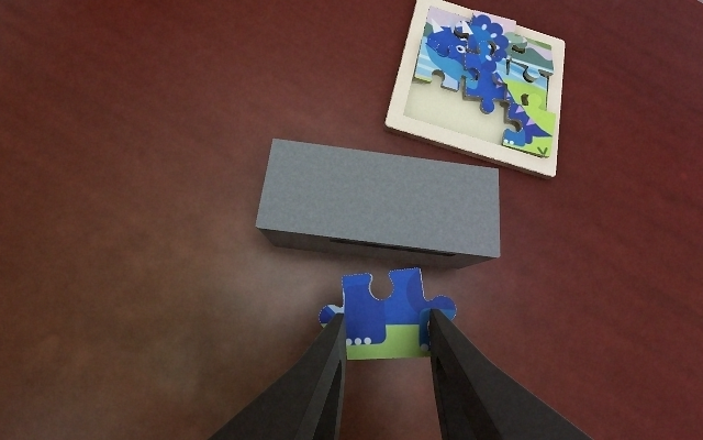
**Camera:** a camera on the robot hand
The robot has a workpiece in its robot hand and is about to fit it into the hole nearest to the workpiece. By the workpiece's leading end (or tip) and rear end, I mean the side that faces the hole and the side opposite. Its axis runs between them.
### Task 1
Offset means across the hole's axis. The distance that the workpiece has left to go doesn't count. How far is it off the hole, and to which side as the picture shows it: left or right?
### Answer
3.9 mm to the left
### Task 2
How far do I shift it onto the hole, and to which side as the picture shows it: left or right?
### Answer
3.9 mm to the right
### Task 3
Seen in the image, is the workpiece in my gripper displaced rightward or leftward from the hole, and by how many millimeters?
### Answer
Leftward, 3.9 mm
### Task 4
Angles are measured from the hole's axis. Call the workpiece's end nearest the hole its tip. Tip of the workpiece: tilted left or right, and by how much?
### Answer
Left by 10.5°
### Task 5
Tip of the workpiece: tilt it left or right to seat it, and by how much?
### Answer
Right by 10.5°
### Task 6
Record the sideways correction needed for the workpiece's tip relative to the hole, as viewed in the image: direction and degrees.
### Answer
Right, 10.5°
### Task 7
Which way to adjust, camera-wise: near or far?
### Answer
Far.
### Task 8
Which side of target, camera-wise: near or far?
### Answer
Near.
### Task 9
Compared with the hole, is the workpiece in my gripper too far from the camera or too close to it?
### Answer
It's too close to the camera.
